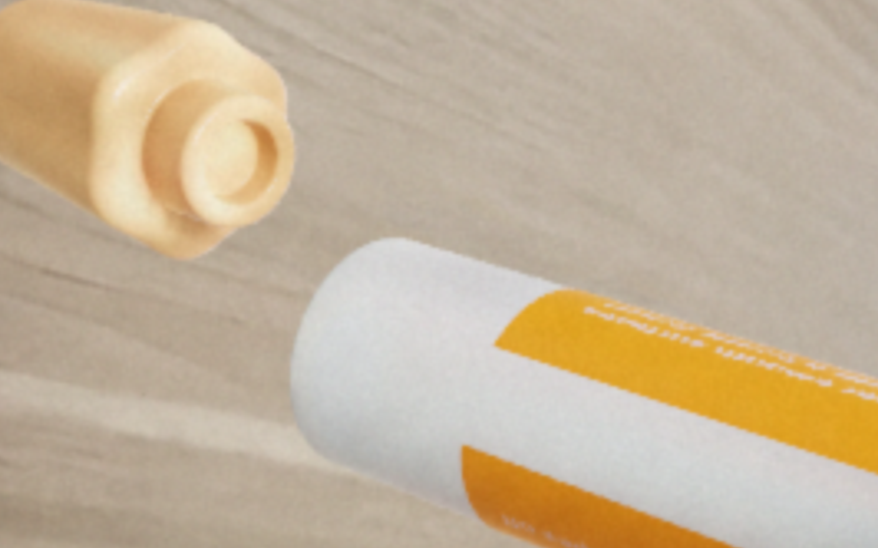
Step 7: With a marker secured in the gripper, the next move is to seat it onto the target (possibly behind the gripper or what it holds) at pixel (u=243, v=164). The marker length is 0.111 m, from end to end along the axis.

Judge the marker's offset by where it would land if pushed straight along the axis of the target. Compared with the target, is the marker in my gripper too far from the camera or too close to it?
It's too far from the camera.

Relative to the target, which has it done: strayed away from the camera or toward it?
away

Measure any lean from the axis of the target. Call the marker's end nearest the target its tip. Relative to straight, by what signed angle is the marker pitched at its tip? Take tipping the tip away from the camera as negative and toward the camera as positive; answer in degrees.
+4°

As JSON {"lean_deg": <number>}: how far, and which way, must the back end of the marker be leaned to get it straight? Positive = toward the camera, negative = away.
{"lean_deg": 4}

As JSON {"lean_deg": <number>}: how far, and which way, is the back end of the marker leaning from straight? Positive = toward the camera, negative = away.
{"lean_deg": -4}

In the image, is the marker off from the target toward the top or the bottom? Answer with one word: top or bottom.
bottom

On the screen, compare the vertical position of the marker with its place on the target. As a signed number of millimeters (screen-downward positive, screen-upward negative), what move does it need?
-9 mm

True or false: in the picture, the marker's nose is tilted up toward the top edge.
False

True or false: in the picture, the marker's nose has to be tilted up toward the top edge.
True

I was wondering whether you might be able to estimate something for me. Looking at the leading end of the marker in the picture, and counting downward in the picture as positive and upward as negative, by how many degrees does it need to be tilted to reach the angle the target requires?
-4°
